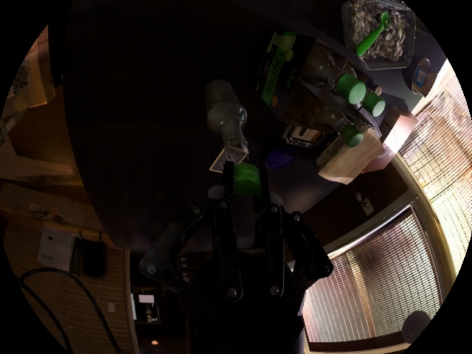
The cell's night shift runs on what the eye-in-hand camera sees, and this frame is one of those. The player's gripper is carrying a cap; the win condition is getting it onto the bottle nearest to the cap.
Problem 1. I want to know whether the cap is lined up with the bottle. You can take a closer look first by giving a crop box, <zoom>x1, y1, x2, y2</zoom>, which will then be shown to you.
<zoom>190, 120, 290, 220</zoom>
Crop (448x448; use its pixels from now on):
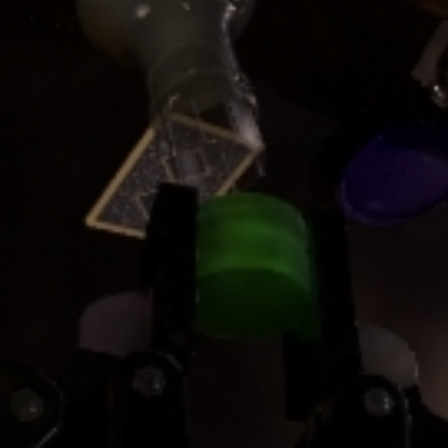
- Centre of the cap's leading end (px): [242, 233]
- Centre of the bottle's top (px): [221, 170]
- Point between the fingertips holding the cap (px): [239, 221]
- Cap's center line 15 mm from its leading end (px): [244, 296]
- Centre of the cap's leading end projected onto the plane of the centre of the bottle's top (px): [222, 170]

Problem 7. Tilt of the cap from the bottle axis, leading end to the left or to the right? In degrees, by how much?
Right, 11.5°
